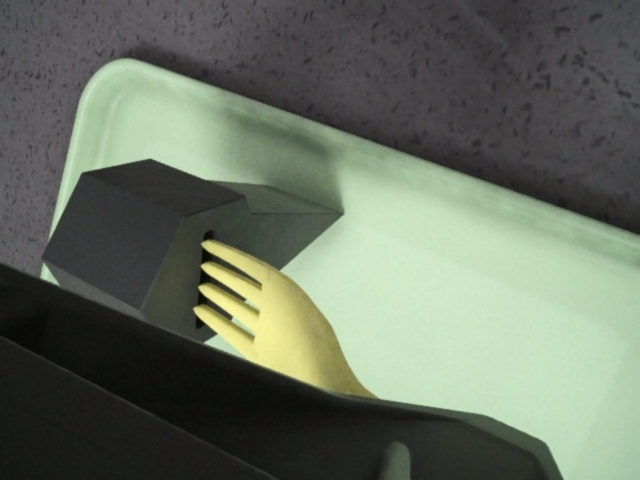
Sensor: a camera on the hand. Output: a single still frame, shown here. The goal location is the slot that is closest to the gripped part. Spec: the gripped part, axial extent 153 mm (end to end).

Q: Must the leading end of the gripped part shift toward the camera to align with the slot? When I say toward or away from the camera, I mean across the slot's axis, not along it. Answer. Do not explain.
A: No
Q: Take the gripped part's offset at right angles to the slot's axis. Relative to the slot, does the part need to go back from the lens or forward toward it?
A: Back from the lens, 7.2 mm.
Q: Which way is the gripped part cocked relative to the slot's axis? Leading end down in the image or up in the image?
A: Up
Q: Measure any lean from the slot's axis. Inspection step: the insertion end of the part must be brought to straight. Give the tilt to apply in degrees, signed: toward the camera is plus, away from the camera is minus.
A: 7°
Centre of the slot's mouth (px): [209, 279]
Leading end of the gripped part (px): [202, 275]
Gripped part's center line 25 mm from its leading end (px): [275, 321]
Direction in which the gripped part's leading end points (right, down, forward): [-0.76, -0.39, 0.53]
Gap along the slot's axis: 2.3 mm
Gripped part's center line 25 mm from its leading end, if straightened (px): [286, 314]
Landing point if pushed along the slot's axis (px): [195, 272]
